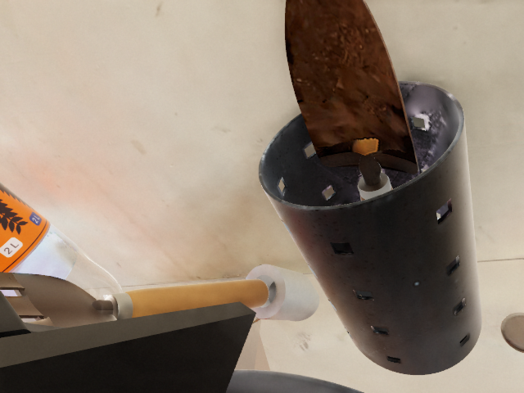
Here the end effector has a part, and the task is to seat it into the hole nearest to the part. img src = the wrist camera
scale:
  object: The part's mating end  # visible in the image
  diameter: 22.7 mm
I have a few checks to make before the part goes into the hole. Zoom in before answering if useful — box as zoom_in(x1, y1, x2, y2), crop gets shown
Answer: zoom_in(170, 230, 300, 360)
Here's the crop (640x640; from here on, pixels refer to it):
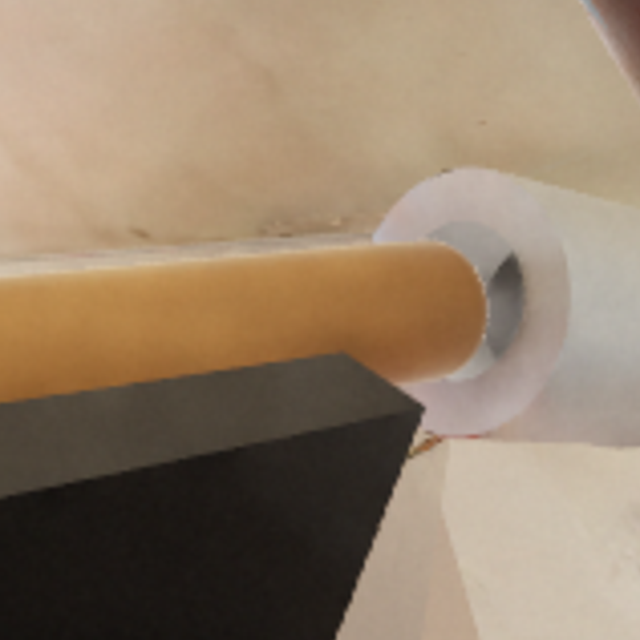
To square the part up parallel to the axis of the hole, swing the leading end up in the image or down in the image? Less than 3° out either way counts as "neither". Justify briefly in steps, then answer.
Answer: Leading end at (440, 308)
50 mm back along its center line: (234, 325)
If it were straight, that would be at (237, 279)
The difference has a component of 46.3 px down in the image
At about 7.36 px/mm, that's 46.3 / 7.36 = 6.3 mm
Its back end leans asin(6.3 / 50) = 7° that way, so its leading end points up in the image
Answer: down
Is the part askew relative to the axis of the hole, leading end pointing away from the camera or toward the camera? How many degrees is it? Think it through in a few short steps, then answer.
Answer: If it were straight, the part would be seen about 36° from end-on
It's seen about 36° from end-on
Its back end leans 36 - 36 = 0°
Answer: 0°
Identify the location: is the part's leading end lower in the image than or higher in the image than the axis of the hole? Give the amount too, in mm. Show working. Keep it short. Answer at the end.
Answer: Leading end at (440, 308), hole at (459, 299)
Gap along the axis ≈ 5.4 mm
Pushed straight in, it lands at (459, 311)
Its miss has a component of 11.9 px down in the image
Scale that way ≈ 6.17 px/mm
Offset = 11.9 / 6.17 = 1.9 mm
Answer: lower, 1.9 mm
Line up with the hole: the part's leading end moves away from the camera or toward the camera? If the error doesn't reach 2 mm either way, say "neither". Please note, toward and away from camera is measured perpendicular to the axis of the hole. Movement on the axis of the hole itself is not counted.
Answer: neither
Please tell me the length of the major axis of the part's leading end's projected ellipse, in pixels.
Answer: 130 px
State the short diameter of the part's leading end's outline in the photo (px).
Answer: 102 px
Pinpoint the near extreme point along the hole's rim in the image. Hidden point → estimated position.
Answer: (524, 308)
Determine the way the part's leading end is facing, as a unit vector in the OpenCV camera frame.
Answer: [0.57, 0.18, 0.80]
